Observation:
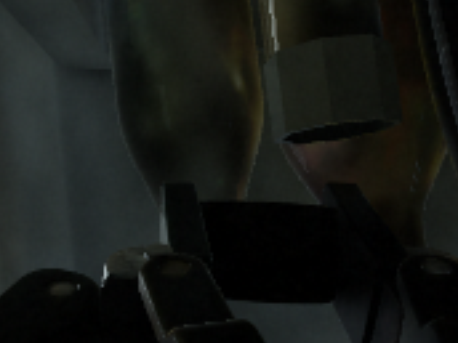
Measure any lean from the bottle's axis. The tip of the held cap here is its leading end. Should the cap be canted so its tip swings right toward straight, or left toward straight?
Left
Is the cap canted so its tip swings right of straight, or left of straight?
Right
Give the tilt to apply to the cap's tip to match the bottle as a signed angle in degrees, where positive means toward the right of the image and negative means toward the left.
-10°
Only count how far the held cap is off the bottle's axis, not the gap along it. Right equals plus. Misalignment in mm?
-16 mm
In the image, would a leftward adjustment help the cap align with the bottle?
No
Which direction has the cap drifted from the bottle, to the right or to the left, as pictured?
It has drifted to the left.
